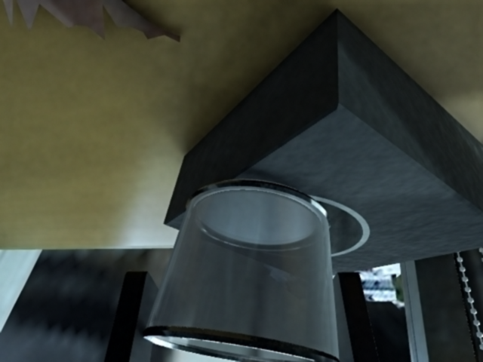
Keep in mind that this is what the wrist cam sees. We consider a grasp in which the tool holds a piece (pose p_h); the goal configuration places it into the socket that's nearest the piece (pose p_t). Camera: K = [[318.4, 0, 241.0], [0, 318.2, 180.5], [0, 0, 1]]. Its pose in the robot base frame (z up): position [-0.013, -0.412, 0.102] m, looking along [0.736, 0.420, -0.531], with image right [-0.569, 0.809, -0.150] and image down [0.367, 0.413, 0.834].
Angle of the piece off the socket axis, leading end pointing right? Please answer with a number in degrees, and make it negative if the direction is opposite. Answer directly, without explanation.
0
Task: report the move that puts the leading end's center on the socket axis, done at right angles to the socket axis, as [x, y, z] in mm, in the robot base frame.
[2.7, 20.2, 0.0]
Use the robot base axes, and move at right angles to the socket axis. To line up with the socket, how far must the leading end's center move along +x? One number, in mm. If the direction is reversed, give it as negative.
3
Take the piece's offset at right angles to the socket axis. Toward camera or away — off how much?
14 mm toward the camera.
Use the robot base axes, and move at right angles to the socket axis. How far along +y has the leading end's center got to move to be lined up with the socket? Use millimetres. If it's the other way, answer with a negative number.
20
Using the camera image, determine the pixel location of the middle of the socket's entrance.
(289, 231)
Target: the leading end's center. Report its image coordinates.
(257, 214)
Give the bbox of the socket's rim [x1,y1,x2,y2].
[222, 196, 362, 256]
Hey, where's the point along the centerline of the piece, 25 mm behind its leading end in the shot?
(249, 275)
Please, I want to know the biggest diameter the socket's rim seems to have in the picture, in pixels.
141
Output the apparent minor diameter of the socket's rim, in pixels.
59
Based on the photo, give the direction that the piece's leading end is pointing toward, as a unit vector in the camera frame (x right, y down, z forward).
[0.14, -0.83, 0.54]
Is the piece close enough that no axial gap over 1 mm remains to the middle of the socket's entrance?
yes
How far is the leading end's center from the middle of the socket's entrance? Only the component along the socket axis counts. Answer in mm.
1 mm
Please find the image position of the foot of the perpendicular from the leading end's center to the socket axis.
(289, 233)
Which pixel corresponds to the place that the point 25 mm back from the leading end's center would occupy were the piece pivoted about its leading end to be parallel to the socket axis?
(248, 275)
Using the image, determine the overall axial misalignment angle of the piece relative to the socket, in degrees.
1
